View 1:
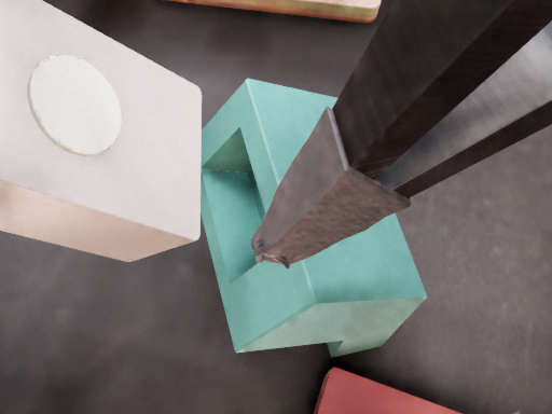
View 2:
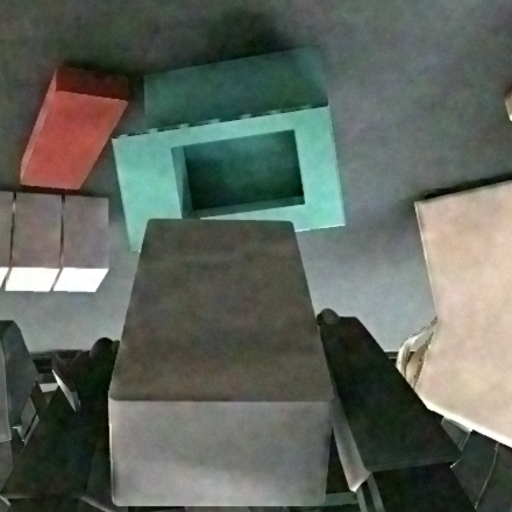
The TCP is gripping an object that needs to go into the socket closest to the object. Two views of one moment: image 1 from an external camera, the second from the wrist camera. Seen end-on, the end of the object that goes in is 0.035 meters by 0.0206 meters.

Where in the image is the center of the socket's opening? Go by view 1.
(234, 205)
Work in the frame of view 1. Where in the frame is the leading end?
(167, 175)
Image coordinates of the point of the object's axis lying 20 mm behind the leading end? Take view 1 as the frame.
(89, 144)
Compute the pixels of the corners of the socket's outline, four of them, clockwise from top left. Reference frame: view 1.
(240, 126), (275, 249), (229, 284), (200, 168)
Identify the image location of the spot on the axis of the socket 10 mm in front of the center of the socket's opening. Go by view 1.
(202, 203)
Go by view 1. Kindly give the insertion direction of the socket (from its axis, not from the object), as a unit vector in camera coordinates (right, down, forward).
[0.78, 0.05, 0.63]
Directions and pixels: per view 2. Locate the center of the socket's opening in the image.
(237, 175)
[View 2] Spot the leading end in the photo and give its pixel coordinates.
(219, 257)
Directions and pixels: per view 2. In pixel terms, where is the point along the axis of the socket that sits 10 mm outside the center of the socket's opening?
(232, 180)
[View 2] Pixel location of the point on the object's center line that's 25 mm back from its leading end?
(219, 310)
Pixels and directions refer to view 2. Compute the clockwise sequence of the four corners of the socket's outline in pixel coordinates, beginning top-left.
(170, 147), (294, 129), (305, 204), (182, 220)
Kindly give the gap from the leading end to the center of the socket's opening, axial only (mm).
29.1
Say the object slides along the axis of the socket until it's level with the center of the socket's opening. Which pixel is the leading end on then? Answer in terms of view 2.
(234, 233)
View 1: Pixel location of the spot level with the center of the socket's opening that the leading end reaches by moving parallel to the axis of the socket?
(273, 185)
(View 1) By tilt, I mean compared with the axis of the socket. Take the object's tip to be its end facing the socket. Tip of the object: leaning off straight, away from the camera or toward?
Away
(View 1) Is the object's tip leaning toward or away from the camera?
It's leaning away from the camera.
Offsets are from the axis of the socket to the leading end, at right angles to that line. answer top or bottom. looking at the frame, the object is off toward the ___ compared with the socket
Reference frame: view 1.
top
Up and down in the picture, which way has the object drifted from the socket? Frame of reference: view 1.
Up
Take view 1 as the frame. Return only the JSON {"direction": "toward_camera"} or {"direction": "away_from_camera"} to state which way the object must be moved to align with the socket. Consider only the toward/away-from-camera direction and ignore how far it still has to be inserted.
{"direction": "away_from_camera"}
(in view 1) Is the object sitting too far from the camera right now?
No
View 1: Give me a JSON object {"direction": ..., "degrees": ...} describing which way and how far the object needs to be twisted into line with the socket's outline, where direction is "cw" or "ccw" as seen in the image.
{"direction": "ccw", "degrees": 11}
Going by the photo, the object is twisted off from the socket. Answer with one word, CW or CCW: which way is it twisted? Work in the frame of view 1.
CW
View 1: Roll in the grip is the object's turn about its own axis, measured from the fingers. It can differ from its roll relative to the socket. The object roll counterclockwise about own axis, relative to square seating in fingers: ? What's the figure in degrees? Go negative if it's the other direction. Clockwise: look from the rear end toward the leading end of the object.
-10
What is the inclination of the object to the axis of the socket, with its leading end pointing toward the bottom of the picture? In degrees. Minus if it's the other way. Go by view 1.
13
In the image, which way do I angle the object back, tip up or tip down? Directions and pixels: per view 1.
Tip up
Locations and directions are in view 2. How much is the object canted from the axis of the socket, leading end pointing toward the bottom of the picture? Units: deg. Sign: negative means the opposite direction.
-13
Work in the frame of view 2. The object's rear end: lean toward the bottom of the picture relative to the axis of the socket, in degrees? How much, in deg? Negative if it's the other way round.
13
